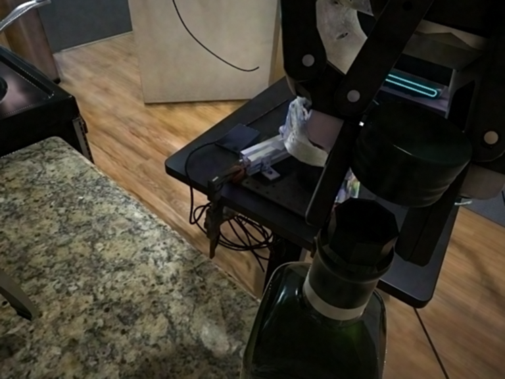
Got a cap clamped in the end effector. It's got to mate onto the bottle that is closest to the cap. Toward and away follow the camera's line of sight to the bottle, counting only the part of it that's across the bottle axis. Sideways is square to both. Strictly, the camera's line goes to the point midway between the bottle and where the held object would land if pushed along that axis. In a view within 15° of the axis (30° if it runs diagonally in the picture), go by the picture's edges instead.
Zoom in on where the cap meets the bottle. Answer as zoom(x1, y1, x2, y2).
zoom(300, 140, 490, 330)
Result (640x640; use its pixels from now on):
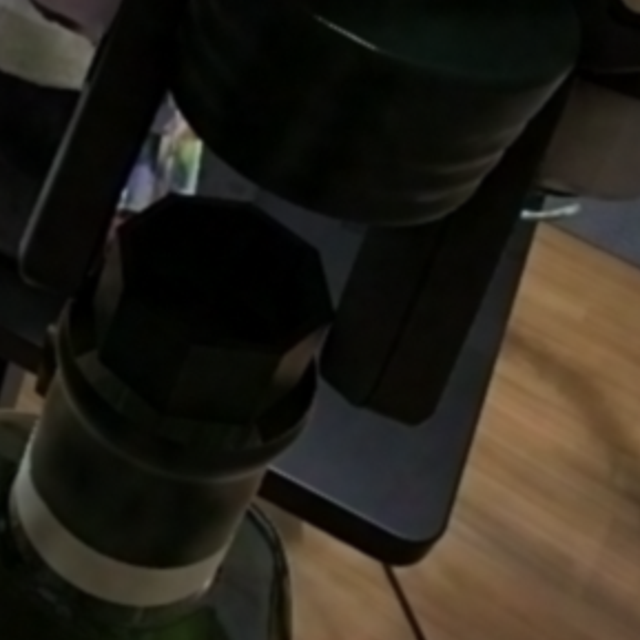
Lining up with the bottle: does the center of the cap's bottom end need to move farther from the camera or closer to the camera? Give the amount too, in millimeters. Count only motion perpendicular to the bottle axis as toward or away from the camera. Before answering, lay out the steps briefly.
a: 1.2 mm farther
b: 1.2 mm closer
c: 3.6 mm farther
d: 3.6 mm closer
Lower end at (318, 107), bottle at (223, 268)
Gap along the axis ≈ 28.4 mm
Pushed straight on, it lands at (233, 296)
Its miss has a component of 22.0 px closer to the camera
Scale that way ≈ 6.03 px/mm
Offset = 22.0 / 6.03 = 3.6 mm
So: c
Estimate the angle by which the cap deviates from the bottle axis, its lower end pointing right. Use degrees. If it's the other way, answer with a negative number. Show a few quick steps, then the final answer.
Lower end at (318, 107)
10 mm back along its center line: (367, 28)
If it were straight, that would be at (356, 24)
The difference has a component of 12.0 px right
At about 11.6 px/mm, that's 12.0 / 11.6 = 1.0 mm
Its rear end leans asin(1.0 / 10) = 6° that way, so its lower end points left
So: -6
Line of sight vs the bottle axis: 47°
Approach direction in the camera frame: [-0.07, 0.73, 0.68]
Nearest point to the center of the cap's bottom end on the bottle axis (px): (305, 80)
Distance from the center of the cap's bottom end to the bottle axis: 4.2 mm
